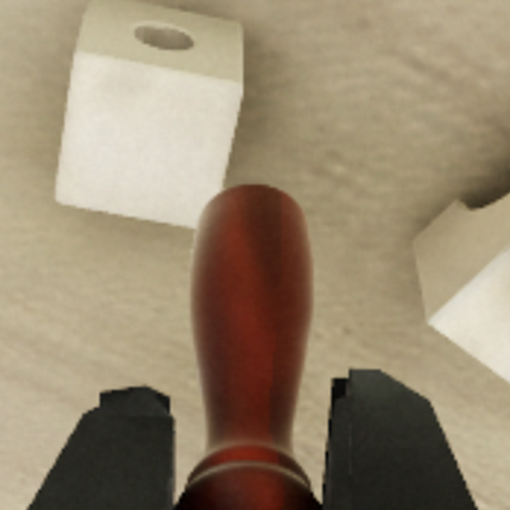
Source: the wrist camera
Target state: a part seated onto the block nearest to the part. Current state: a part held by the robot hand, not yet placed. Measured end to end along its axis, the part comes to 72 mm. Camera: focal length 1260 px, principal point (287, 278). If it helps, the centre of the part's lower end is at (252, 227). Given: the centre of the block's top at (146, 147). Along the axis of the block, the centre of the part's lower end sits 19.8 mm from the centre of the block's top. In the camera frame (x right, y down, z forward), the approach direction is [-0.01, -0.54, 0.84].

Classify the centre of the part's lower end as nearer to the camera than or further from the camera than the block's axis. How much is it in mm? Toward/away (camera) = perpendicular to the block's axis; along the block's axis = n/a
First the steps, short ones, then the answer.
Leading end at (252, 227), block at (146, 147)
Gap along the axis ≈ 19.8 mm
Pushed straight on, it lands at (254, 170)
Its miss has a component of 10.2 px further from the camera
Scale that way ≈ 5.18 px/mm
Offset = 10.2 / 5.18 = 2.0 mm
Answer: 2.0 mm further
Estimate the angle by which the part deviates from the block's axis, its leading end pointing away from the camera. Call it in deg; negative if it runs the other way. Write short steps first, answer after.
Leading end at (252, 227)
50 mm back along its center line: (249, 451)
If it were straight, that would be at (246, 425)
The difference has a component of 26.6 px further from the camera
At about 6.1 px/mm, that's 26.6 / 6.1 = 4.4 mm
Its tail end leans asin(4.4 / 50) = 5° that way, so its leading end points nearer to the camera
Answer: -5
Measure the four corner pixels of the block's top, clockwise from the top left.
(73, 52), (244, 86), (212, 234), (52, 205)
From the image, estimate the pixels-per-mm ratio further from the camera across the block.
5.2
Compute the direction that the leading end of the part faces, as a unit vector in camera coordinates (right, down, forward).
[-0.01, -0.61, 0.79]
